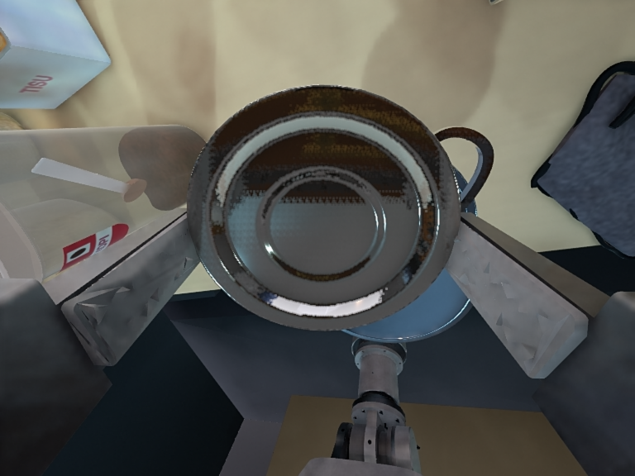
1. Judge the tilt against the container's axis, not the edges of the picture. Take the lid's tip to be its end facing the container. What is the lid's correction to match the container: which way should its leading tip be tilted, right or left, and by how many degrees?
Right, 12 degrees
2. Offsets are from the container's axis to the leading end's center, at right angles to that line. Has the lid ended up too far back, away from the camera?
No
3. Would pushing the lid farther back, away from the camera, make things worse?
No
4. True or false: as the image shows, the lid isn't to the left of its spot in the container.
False
